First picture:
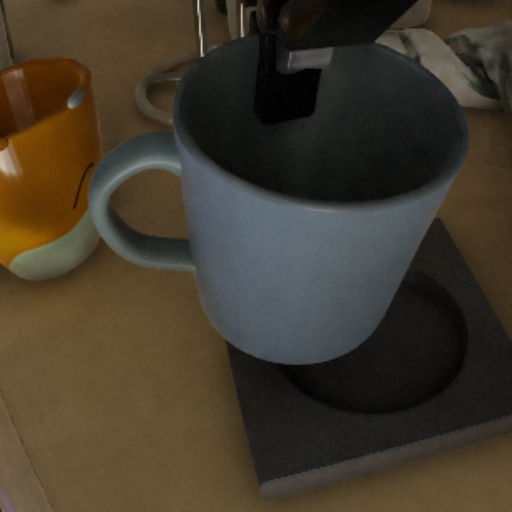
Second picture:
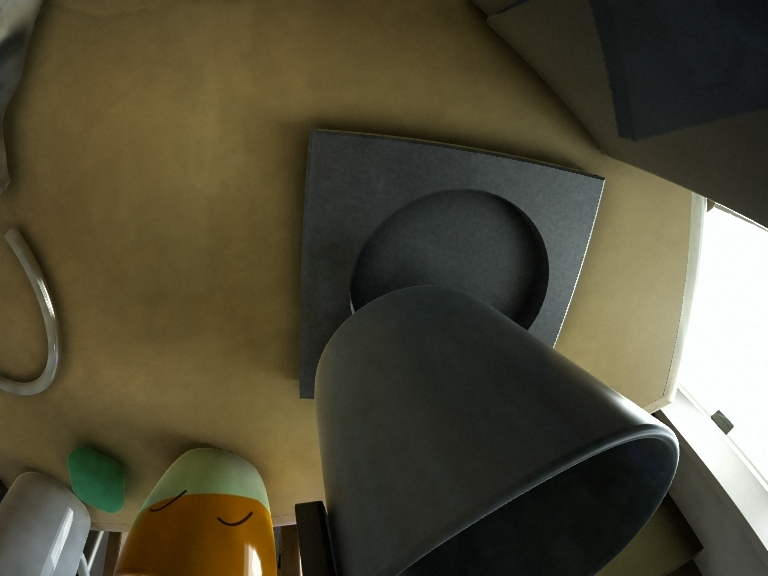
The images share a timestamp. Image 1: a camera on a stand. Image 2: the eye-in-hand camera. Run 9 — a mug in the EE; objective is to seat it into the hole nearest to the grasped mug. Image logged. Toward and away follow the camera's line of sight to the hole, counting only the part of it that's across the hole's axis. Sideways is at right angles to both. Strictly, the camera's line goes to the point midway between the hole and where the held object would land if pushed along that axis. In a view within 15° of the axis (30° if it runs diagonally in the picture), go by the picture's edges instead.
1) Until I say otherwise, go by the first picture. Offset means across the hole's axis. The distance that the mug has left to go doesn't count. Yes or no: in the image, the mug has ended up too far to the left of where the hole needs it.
Yes
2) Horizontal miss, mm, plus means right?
-31.5 mm
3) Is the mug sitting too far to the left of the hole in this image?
Yes
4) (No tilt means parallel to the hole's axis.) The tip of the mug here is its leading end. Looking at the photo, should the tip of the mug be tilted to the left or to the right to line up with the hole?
To the right.
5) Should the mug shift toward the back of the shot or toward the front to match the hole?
Toward the front
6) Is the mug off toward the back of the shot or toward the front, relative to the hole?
Toward the back
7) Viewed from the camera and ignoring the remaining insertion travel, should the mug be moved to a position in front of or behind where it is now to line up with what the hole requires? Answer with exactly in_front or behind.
in_front
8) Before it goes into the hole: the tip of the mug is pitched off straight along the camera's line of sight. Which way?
Away from the lens
